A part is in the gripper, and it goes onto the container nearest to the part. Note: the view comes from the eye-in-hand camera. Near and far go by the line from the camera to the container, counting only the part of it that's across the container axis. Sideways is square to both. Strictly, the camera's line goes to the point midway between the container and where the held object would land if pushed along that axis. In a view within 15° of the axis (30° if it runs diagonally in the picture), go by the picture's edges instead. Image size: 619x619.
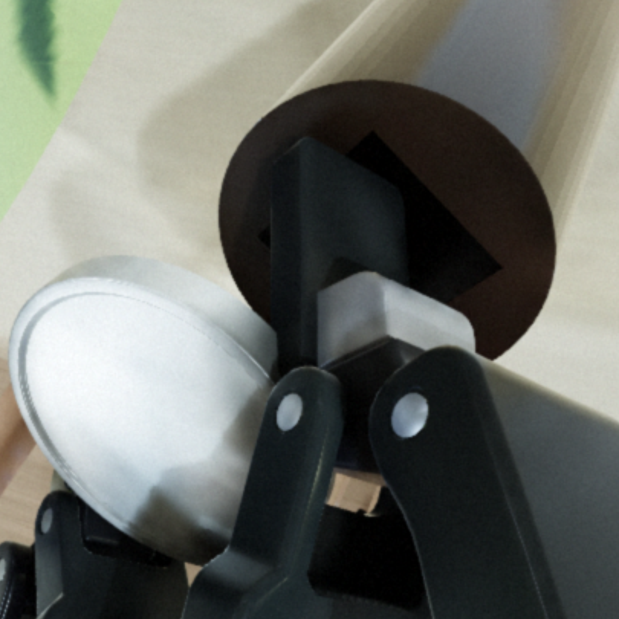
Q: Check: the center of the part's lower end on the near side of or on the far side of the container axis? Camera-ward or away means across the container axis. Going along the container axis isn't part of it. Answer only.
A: far side

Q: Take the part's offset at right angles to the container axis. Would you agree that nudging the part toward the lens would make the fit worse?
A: No

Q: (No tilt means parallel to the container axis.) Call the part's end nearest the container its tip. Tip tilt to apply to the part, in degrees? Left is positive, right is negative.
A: +4.3°

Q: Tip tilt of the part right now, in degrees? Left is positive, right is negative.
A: -4.3°

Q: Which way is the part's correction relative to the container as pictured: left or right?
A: Right

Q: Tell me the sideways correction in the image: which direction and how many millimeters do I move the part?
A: Right, 11.8 mm

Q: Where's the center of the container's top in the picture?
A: (370, 251)

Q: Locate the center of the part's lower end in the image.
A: (172, 412)

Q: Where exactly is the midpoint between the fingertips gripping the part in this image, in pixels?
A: (221, 247)

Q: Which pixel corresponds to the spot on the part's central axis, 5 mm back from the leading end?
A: (156, 431)

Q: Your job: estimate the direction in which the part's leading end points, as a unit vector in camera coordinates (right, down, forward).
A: [0.53, -0.59, 0.62]

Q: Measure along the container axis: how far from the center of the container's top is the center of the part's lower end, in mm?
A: 31.2 mm

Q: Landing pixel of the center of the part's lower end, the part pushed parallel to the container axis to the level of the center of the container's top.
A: (251, 305)
